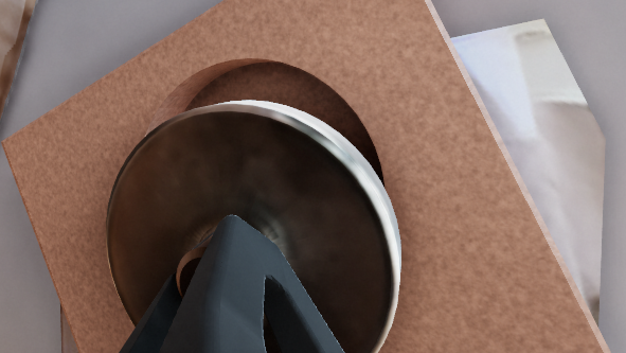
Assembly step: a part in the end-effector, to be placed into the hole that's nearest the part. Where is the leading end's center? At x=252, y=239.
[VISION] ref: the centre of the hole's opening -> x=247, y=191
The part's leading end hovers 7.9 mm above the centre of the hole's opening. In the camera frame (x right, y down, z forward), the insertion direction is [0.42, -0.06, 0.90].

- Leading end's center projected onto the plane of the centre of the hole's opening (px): x=263, y=230
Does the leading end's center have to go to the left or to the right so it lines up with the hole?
Left
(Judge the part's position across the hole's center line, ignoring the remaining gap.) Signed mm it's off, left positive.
-4.7 mm
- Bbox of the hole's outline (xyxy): [138, 58, 385, 321]
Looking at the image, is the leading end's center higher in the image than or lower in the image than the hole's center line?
Lower
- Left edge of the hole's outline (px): x=138, y=180
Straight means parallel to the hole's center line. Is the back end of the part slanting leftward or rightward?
It slants rightward.
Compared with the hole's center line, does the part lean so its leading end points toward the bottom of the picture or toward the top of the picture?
Up
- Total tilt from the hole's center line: 4°
